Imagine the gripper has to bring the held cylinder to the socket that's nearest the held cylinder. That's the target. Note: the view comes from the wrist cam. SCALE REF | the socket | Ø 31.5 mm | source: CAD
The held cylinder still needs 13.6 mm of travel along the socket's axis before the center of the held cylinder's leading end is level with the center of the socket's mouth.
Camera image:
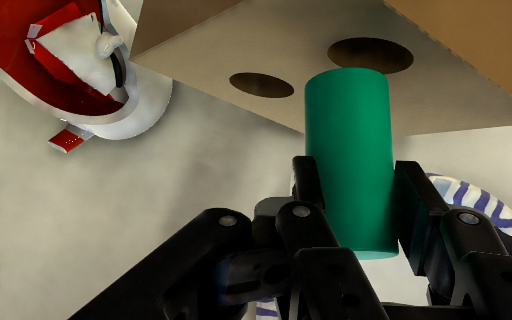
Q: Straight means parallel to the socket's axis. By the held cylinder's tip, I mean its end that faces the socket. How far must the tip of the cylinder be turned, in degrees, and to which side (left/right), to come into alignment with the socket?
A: 10 degrees, right
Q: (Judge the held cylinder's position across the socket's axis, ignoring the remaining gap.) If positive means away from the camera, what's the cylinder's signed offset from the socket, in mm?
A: -3.2 mm
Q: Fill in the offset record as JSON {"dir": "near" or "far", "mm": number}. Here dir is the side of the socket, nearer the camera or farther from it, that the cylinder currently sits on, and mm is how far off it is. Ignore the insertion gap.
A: {"dir": "near", "mm": 3.2}
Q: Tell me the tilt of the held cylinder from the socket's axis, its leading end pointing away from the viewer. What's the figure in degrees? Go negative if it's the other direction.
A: 4
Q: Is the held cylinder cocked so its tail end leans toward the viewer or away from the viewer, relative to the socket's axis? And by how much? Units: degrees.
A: 4° toward
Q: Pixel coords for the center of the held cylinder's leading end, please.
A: [345, 85]
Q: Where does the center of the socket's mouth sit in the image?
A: [369, 57]
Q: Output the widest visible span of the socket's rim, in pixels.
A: 87
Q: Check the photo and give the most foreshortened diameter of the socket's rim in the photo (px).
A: 37
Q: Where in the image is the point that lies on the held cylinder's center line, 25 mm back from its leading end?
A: [348, 151]
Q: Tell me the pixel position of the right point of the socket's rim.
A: [413, 62]
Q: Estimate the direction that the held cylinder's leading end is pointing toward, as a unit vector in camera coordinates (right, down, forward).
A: [0.01, -0.96, 0.29]
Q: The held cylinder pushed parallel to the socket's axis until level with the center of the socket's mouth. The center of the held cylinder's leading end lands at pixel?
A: [351, 51]
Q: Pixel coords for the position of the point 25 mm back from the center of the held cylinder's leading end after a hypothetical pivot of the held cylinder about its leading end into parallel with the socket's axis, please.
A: [335, 151]
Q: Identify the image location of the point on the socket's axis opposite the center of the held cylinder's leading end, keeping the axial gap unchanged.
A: [364, 91]
